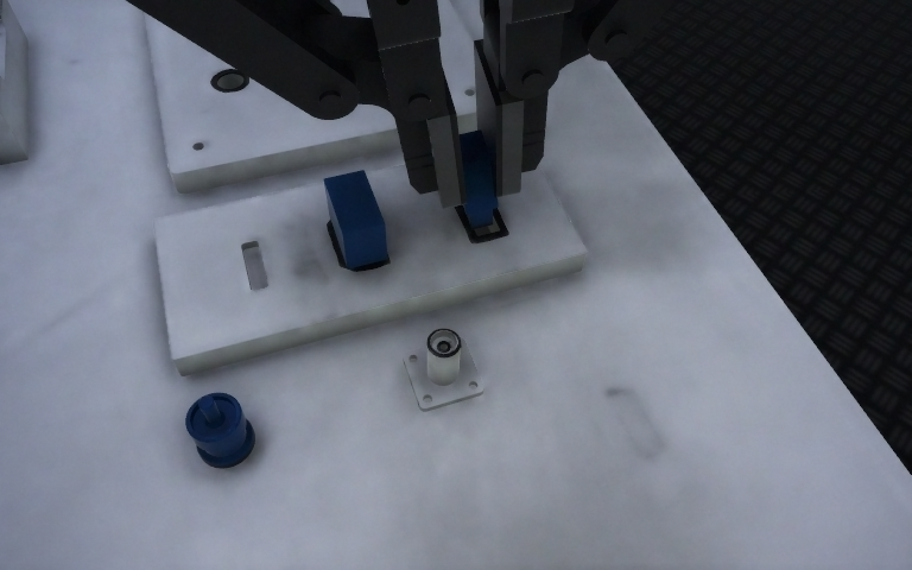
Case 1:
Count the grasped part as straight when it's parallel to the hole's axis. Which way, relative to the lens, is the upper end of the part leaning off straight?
Toward the lens
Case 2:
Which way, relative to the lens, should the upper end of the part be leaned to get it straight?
Away from the lens
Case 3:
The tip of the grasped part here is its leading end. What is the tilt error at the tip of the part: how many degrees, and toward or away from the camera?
9° away from the camera
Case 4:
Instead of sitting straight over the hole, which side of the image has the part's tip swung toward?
Right
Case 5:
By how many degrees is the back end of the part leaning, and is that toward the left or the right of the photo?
5°, toward the left.
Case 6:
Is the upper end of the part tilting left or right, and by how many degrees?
Left, 5 degrees
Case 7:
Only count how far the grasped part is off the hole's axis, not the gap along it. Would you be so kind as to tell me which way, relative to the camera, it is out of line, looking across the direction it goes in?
Away from the camera
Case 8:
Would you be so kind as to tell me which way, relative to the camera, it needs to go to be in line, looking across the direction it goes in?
Toward the camera
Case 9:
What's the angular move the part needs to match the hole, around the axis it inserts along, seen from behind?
6 degrees counterclockwise
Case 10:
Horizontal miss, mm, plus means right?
-1.1 mm
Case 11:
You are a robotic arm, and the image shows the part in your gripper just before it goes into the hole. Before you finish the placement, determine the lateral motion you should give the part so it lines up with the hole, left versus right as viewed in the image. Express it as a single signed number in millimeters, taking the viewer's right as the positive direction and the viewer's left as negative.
+1.1 mm
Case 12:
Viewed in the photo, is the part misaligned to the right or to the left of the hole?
Left
